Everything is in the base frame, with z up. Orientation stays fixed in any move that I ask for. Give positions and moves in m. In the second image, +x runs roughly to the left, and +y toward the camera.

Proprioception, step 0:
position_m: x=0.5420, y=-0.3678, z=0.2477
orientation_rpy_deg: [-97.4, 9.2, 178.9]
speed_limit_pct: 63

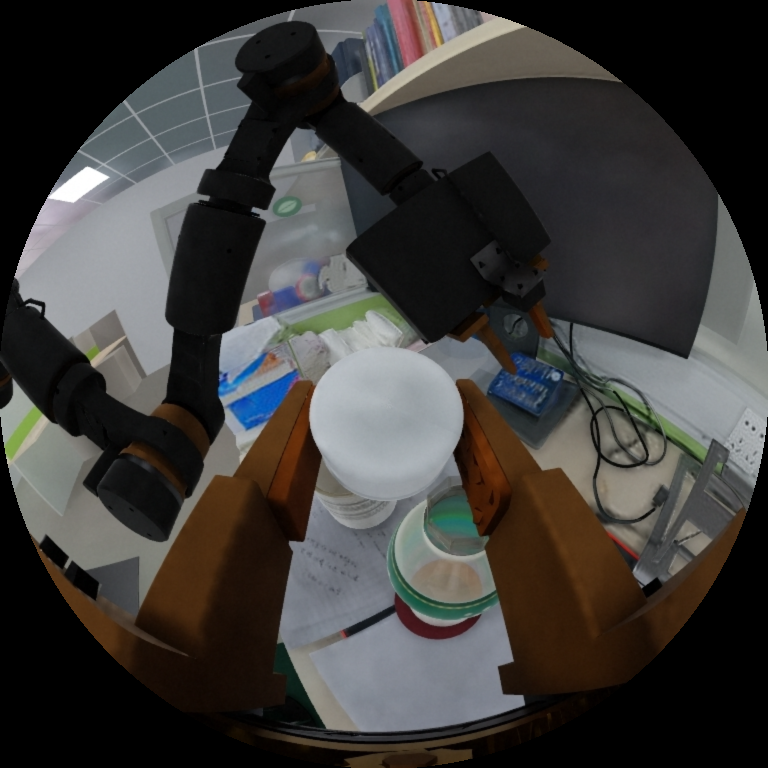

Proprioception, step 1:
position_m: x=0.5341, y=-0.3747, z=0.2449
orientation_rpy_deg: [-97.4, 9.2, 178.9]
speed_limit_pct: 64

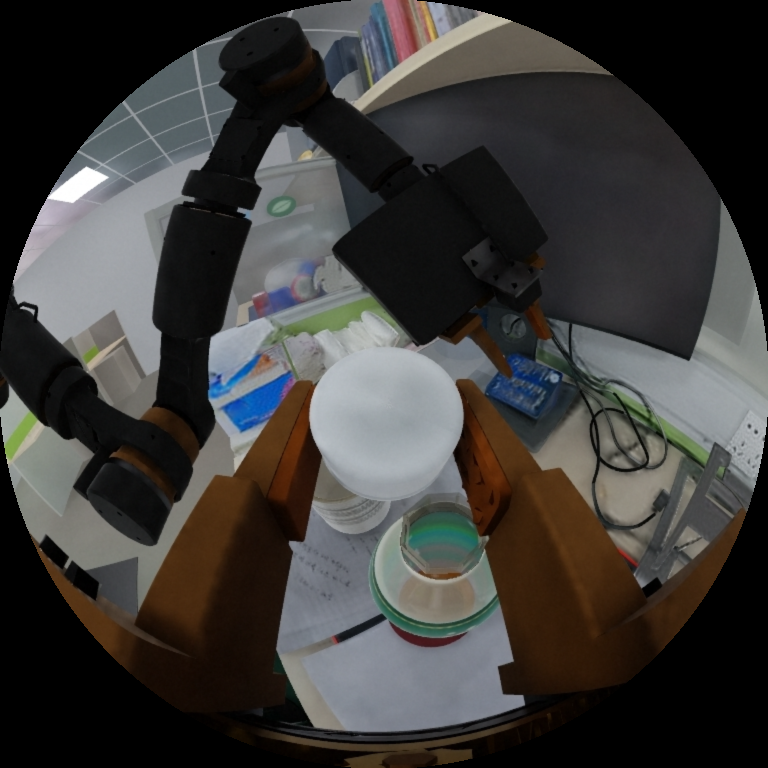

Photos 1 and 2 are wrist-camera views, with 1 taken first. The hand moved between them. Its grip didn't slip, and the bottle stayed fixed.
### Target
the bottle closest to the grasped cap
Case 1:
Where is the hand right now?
x=0.5341, y=-0.3747, z=0.2449
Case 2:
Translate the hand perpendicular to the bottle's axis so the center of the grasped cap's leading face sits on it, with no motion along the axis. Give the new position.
x=0.5225, y=-0.3607, z=0.2449
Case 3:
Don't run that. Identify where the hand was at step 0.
x=0.5420, y=-0.3678, z=0.2477
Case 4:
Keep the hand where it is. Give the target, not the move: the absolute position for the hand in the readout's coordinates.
x=0.5341, y=-0.3747, z=0.2449
